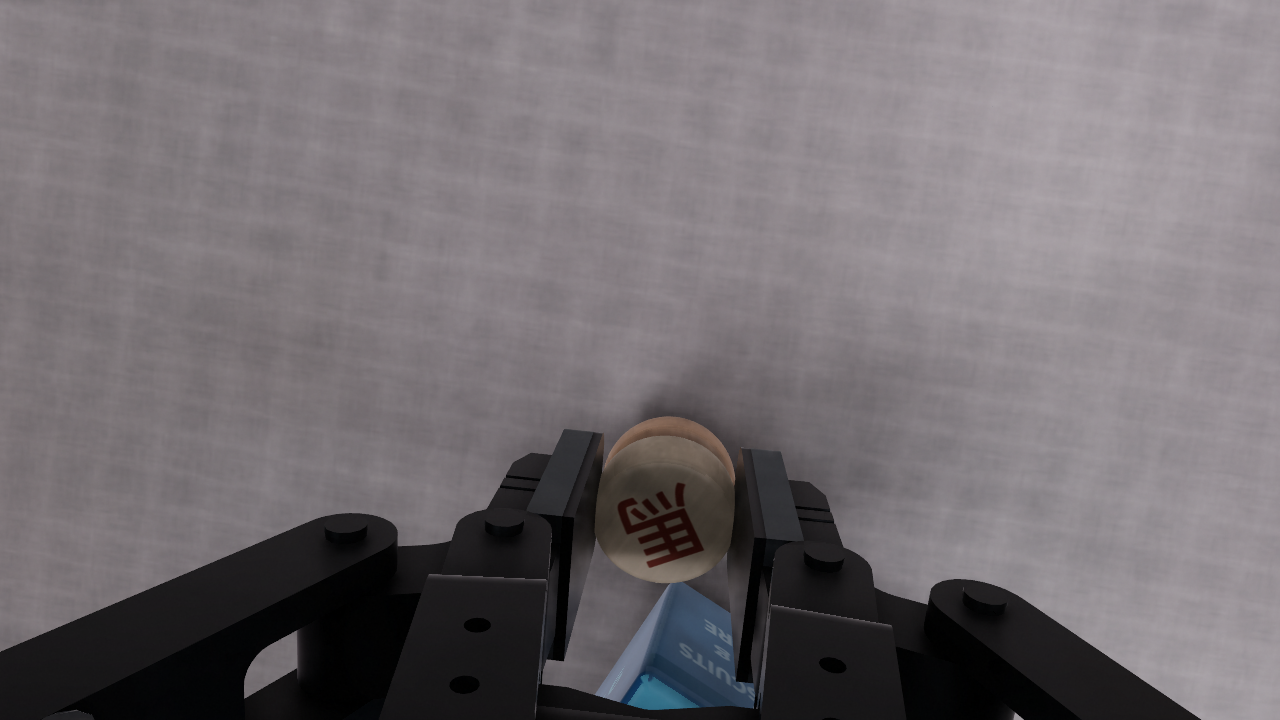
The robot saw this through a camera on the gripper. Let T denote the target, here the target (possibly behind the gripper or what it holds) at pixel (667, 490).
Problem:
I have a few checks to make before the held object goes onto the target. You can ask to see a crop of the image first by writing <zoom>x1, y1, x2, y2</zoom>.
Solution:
<zoom>570, 350, 820, 600</zoom>
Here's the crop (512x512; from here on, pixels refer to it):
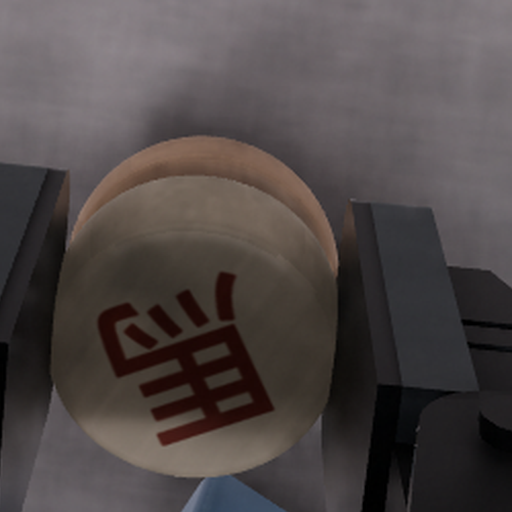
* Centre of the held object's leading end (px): (197, 295)
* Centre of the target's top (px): (200, 287)
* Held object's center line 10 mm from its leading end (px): (191, 356)
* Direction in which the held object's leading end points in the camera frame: [0.08, -0.36, 0.93]
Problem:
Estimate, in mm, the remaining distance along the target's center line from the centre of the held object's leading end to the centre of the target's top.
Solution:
Hard to tell from nearly end-on: probably 0 to 8 mm. A side view would settle it.
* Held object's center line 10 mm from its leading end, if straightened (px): (193, 327)
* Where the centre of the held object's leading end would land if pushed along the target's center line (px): (199, 281)
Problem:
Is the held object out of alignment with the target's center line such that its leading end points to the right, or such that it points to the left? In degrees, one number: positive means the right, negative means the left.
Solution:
+1
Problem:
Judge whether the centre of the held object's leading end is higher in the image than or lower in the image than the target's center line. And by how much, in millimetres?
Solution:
1 mm higher
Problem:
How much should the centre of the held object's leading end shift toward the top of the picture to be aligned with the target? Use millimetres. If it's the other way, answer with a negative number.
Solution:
-1
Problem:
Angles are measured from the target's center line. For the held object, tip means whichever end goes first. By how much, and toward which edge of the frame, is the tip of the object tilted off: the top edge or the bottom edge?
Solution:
15° toward the top edge
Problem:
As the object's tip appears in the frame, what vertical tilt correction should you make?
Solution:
Tip tilted down
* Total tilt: 15 degrees
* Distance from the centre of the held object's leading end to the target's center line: 1 mm
